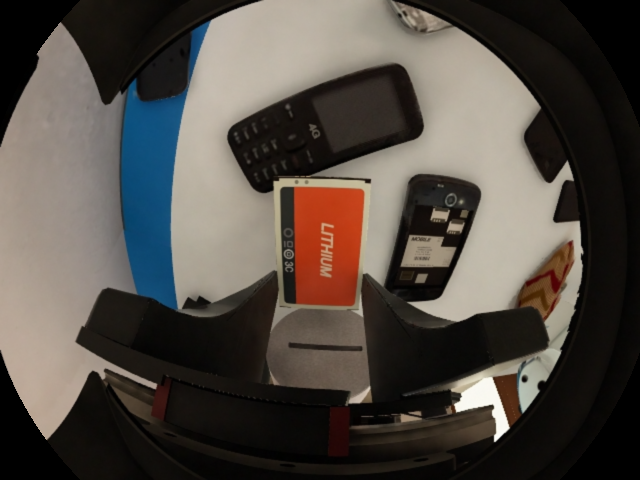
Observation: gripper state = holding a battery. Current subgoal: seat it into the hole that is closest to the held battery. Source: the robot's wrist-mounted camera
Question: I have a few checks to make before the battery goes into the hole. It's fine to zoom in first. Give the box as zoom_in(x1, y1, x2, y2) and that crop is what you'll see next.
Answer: zoom_in(140, 140, 420, 420)
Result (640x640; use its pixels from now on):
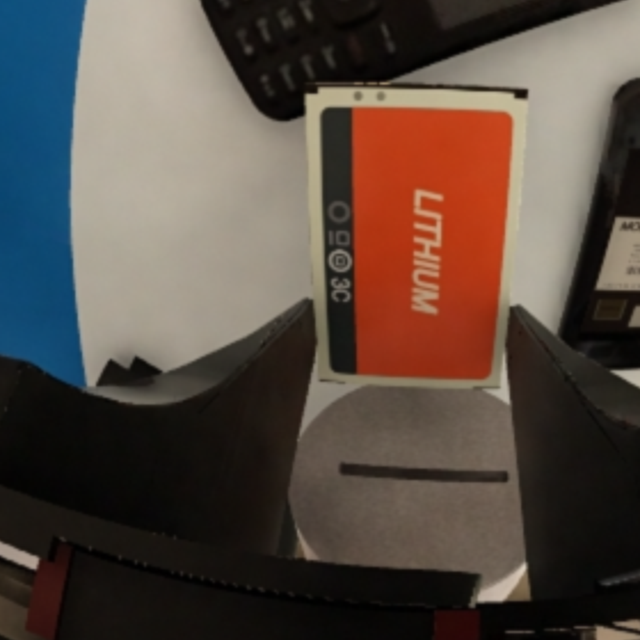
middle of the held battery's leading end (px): (408, 382)
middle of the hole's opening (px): (423, 474)
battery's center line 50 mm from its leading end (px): (412, 226)
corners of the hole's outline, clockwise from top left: (339, 462), (507, 471), (508, 482), (337, 474)
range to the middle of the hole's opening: 17.9 cm
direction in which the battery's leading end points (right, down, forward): [-0.02, 0.94, 0.34]
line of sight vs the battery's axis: 54°
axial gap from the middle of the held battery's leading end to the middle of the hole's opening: 30 mm
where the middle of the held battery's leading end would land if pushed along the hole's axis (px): (405, 438)

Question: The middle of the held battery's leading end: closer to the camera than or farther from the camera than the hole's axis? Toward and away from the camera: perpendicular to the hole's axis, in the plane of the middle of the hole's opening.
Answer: farther

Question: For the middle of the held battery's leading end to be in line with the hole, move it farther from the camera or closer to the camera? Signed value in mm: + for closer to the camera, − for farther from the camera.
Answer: 14

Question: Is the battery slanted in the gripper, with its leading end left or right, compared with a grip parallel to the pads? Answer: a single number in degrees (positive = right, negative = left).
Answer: 0

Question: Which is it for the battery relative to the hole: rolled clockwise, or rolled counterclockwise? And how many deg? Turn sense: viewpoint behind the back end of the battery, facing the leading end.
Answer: 0°

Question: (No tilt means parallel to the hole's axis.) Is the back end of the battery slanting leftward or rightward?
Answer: It slants leftward.

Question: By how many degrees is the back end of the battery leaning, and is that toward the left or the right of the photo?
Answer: 2°, toward the left.

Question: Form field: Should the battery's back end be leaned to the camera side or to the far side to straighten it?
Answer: The back end should be leaned 13° to the camera side.

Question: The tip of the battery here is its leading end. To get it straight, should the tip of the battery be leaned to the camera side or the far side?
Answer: Lean it 13° to the far side.
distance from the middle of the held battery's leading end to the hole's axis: 16 mm
